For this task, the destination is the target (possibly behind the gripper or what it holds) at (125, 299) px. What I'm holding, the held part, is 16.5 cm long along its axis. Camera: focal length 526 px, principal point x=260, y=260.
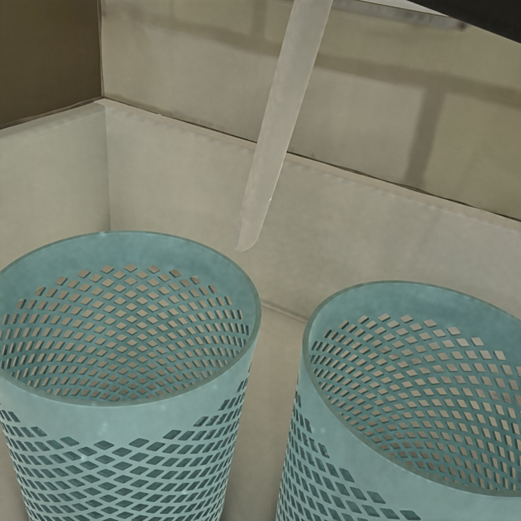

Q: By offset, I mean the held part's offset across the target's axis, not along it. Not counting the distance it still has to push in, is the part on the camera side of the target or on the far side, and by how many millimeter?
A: On the camera side, 9.2 mm.
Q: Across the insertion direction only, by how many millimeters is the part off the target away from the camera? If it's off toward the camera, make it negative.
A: -9.2 mm
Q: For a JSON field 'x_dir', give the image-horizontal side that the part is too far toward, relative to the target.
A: right
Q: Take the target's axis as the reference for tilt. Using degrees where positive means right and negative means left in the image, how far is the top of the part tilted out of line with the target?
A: 8°
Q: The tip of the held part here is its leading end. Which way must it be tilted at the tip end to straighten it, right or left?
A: right
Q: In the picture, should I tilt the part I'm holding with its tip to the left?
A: No
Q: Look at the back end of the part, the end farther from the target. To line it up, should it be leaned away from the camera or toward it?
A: Away
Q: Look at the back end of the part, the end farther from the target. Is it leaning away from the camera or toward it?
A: Toward it
